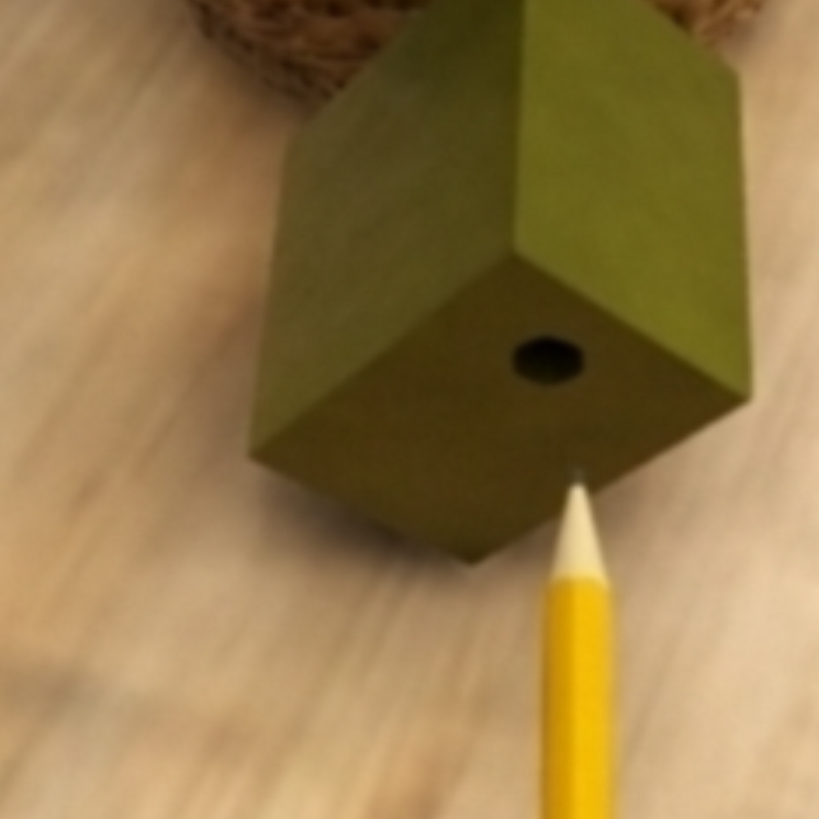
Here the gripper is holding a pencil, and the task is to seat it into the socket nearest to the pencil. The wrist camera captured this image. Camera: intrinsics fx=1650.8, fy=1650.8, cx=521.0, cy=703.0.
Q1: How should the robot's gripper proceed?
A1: Swing the pencil's tail end 6° away from the camera, pivoting on its leading end. Shift the pencil 3.8 mm left and 6.5 mm away from the camera. Then push it straight in.
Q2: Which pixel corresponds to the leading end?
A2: [577, 469]
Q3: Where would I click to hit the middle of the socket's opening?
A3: [547, 361]
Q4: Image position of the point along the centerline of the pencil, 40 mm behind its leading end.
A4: [576, 771]
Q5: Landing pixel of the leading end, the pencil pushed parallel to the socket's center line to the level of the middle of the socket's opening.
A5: [579, 326]
